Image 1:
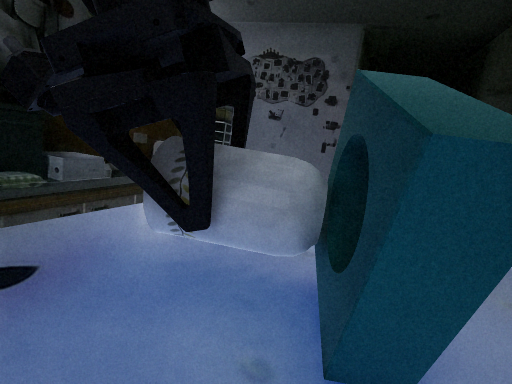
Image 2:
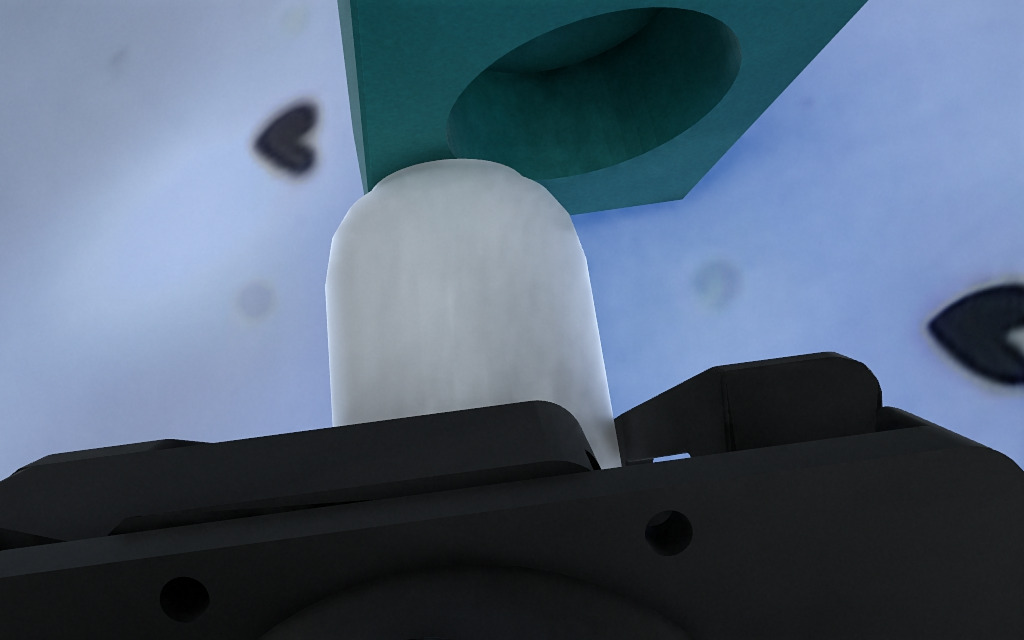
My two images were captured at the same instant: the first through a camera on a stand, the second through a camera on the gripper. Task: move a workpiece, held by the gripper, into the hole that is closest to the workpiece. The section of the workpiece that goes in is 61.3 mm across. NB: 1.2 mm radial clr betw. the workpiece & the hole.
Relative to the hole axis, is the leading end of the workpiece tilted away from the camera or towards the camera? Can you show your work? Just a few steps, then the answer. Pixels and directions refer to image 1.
If it were straight, the workpiece would be seen about 80° from end-on
It's seen about 85° from end-on
Its rear end leans 85 - 80 = 5° away from the camera, so its leading end points towards the camera
Answer: towards

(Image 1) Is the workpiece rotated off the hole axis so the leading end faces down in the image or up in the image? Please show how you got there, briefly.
Leading end at (321, 213)
50 mm back along its center line: (241, 198)
If it were straight, that would be at (239, 201)
The difference has a component of 3.1 px up in the image
At about 1.6 px/mm, that's 3.1 / 1.6 = 1.9 mm
Its rear end leans asin(1.9 / 50) = 2° that way, so its leading end points down in the image
Answer: down

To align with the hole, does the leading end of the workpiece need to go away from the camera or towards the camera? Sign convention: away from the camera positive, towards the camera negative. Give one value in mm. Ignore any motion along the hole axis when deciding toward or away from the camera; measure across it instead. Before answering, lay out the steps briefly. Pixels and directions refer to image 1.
Image 1: leading end at (321, 213), hole at (343, 202)
Image 2: leading end at (448, 195), hole at (591, 110)
Let g be the gap along the axis, d the offset away from image 1's camera, and s the offset downward in image 1
s ≈ 7.2 mm
In image 1 it looks 12.0 mm out along the axis: 0.97 g + 0.24 d - 0.01 s = 12.0
In image 2 it looks -38.5 mm across the axis (right is positive): -0.99 d + 0.17 s = -38.5
Solving: g = 2.5 mm, d = 40.1 mm
Answer: -40.1

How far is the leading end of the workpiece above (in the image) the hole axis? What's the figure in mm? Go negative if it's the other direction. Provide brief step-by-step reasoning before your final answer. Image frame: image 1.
Leading end at (321, 213), hole at (343, 202)
Gap along the axis ≈ 2.6 mm
Pushed straight in, it lands at (325, 213)
Its miss has a component of 13.5 px down in the image
Scale that way ≈ 1.87 px/mm
Offset = 13.5 / 1.87 = 7.2 mm
Answer: -7.2

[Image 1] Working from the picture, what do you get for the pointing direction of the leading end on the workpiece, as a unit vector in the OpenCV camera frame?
[0.97, 0.18, -0.14]

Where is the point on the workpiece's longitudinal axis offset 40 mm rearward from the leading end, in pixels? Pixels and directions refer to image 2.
(466, 355)

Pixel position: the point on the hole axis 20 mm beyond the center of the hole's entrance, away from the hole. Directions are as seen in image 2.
(614, 195)

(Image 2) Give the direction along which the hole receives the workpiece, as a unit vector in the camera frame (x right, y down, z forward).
[-0.21, -0.95, 0.22]

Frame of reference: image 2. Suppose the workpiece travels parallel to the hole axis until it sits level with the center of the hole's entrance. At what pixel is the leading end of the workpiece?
(446, 185)
